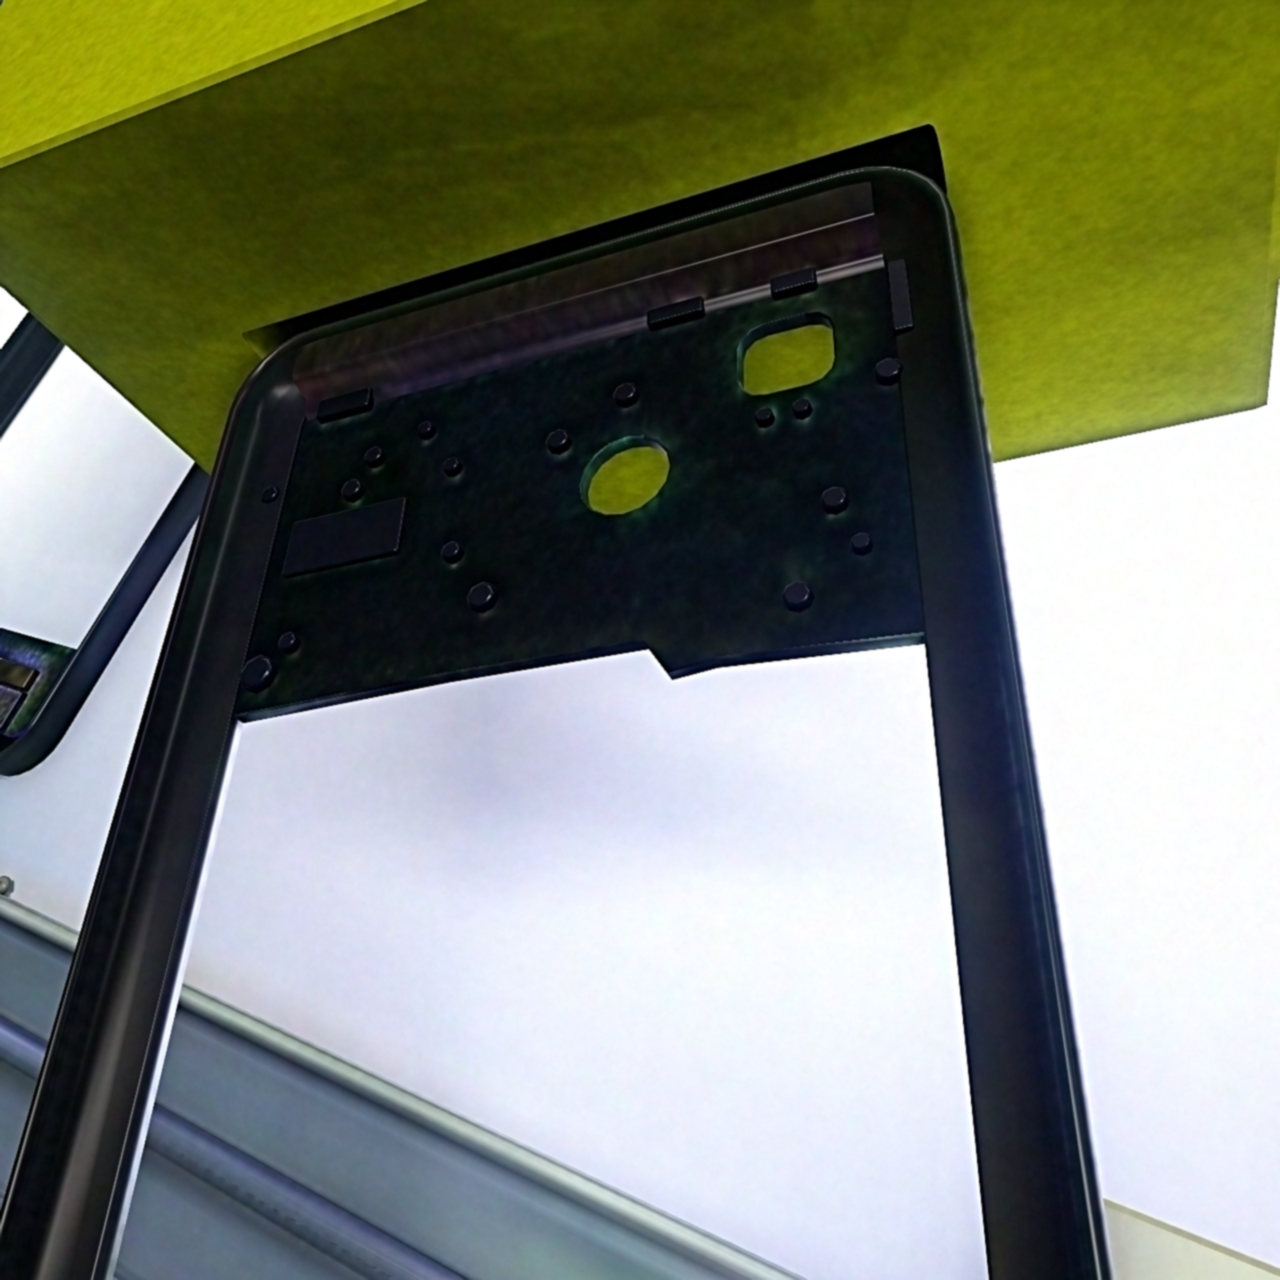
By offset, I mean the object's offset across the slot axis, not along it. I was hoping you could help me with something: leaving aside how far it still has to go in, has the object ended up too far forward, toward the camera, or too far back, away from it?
forward

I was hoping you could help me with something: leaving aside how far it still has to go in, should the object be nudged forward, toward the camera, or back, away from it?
back

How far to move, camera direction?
5.0 mm away from the camera.
